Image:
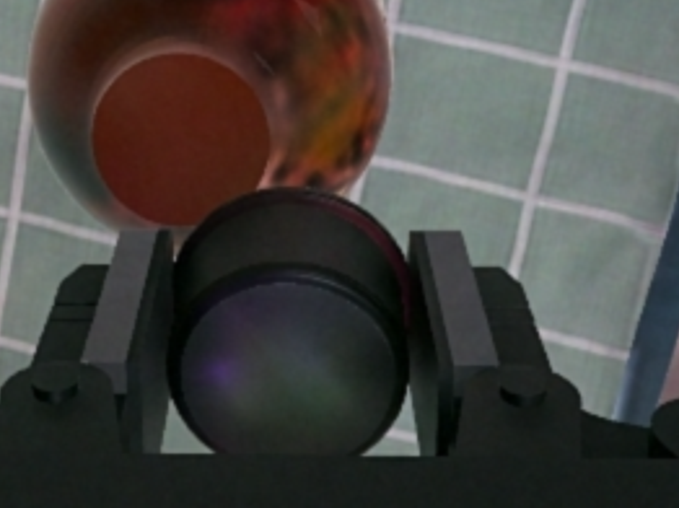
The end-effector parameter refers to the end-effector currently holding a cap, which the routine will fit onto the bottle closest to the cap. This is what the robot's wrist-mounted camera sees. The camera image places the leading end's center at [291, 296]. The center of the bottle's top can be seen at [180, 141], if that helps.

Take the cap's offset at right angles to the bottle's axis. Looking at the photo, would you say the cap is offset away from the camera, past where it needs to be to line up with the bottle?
Yes
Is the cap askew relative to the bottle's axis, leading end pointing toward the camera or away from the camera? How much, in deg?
6.5° toward
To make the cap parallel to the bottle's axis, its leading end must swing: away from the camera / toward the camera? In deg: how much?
6.5° away
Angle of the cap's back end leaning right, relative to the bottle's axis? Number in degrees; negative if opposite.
2.3
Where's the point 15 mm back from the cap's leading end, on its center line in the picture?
[288, 353]
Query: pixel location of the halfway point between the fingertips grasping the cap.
[289, 313]
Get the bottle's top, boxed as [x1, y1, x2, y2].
[90, 52, 270, 227]
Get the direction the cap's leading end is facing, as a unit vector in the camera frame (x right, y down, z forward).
[0.06, -0.33, 0.94]
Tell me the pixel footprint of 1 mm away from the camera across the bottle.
6.6
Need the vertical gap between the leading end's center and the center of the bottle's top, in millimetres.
14
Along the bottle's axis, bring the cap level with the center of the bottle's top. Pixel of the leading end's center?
[294, 262]
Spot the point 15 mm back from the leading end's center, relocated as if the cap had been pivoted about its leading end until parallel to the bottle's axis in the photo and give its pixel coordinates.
[286, 340]
